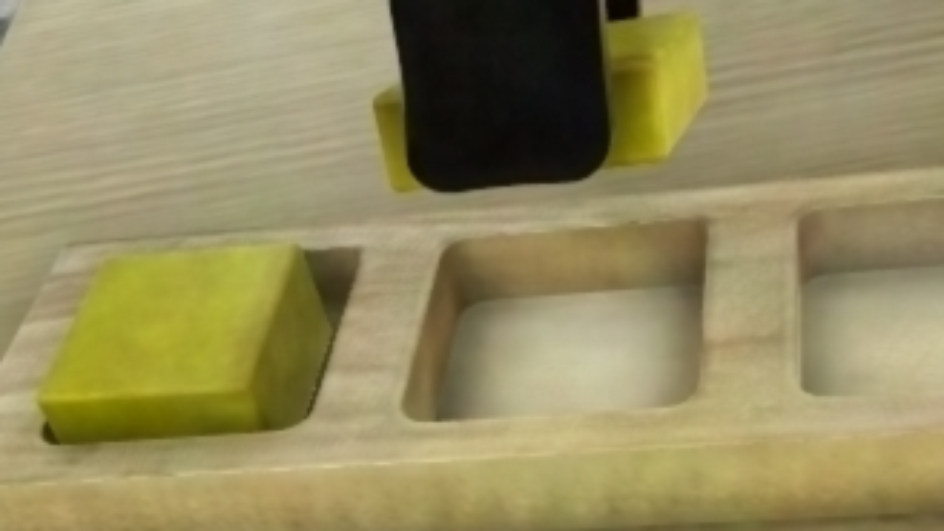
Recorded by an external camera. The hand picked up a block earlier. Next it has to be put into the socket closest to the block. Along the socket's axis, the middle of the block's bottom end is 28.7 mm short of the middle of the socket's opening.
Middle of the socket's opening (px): [559, 314]
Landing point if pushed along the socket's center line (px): [596, 335]
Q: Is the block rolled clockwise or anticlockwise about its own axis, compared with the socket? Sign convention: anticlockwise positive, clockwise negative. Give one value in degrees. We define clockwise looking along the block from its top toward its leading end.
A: -4
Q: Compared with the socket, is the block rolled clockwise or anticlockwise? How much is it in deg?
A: Clockwise, 4°
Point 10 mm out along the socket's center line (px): [546, 253]
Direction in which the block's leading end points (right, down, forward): [0.17, 0.88, 0.45]
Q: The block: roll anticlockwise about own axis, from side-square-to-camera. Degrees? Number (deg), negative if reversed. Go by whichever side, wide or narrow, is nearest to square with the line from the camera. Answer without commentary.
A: -16
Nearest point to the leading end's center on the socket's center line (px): [518, 126]
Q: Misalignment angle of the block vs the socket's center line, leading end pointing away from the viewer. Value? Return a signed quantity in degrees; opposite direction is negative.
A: -20
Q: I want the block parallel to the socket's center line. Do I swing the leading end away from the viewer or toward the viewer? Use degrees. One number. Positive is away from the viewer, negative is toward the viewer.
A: 20
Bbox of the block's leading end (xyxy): [389, 99, 710, 196]
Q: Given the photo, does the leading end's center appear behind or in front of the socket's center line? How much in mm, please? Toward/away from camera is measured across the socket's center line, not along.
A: In front, 6 mm
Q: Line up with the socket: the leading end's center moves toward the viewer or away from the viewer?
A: Away
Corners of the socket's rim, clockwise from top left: [444, 237], [709, 215], [697, 406], [395, 423]
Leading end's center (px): [558, 145]
